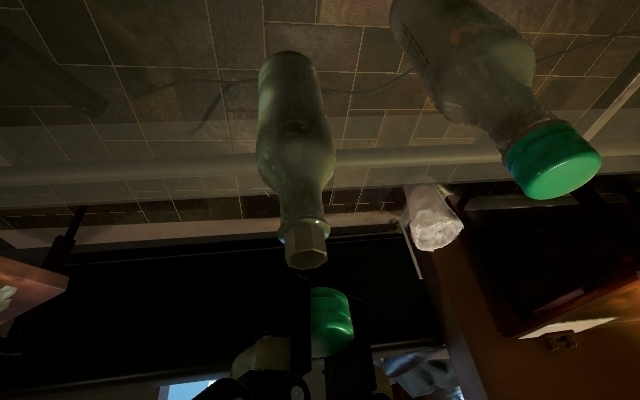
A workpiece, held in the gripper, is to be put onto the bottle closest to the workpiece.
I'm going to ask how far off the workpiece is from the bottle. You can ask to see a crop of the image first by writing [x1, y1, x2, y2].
[230, 210, 380, 360]
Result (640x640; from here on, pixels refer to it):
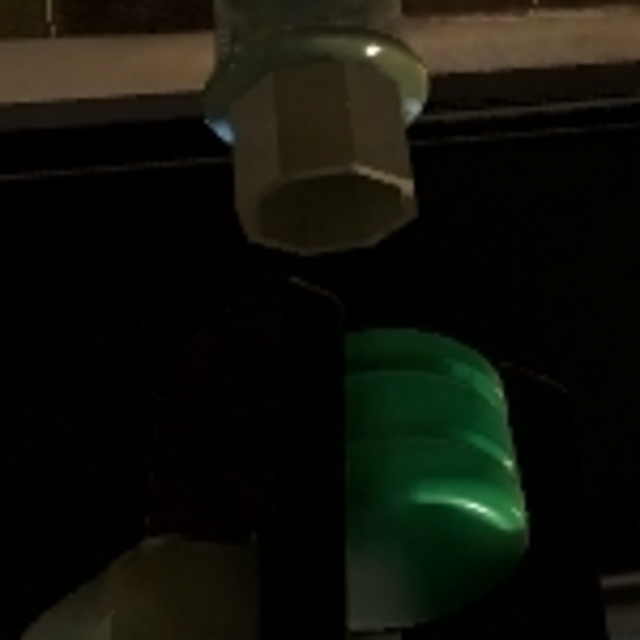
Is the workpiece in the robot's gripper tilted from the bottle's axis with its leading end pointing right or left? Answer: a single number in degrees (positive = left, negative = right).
-1
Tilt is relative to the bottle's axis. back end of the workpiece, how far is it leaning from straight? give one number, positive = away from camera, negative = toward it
-14°
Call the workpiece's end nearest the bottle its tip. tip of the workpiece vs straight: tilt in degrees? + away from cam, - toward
+14°
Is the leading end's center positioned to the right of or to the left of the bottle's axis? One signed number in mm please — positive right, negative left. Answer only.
2.7
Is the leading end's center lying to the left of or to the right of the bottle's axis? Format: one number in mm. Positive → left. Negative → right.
-2.7
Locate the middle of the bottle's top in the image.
(328,212)
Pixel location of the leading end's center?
(376,406)
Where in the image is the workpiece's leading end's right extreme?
(502,391)
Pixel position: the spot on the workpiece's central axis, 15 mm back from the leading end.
(391,548)
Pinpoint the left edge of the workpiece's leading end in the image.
(248,421)
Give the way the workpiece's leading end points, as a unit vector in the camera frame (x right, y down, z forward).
[-0.10, -0.61, 0.79]
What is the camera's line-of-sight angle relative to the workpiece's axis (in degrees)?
57°
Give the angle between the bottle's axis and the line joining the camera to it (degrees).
62°
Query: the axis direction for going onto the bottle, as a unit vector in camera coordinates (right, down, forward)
[-0.12, -0.77, 0.62]
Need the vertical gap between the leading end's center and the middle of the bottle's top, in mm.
21.4 mm
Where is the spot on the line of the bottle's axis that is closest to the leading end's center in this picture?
(348,403)
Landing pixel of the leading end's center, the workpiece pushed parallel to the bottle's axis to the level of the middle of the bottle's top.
(353,216)
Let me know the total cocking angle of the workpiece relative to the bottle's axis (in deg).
14°
